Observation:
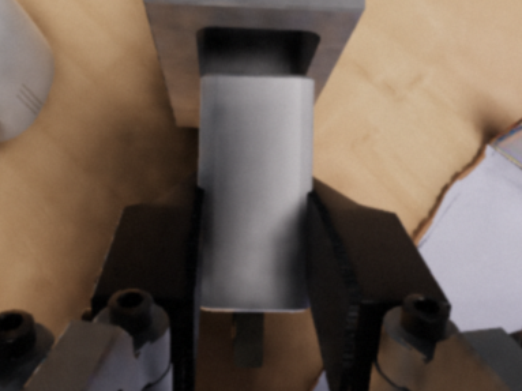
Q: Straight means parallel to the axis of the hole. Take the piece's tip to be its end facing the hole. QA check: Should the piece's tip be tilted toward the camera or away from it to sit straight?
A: The tip should be tilted 13° away from the camera.

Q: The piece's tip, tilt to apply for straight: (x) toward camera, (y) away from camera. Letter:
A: y
